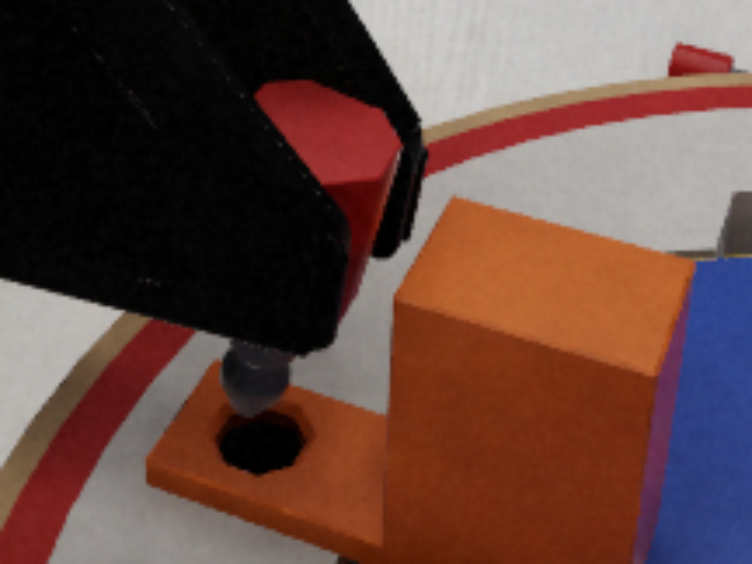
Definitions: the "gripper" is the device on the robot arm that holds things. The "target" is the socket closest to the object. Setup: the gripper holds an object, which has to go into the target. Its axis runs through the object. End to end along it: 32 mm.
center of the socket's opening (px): (260, 433)
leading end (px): (246, 407)
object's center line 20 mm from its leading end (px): (292, 237)
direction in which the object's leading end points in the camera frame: [-0.19, 0.85, 0.50]
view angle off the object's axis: 42 deg
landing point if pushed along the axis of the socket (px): (246, 448)
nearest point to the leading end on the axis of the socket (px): (260, 392)
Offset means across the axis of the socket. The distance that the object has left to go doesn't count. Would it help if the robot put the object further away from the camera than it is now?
Yes
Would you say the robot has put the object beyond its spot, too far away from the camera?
No
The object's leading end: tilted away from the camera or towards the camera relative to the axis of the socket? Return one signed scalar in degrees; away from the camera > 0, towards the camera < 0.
5
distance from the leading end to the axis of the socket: 2 mm
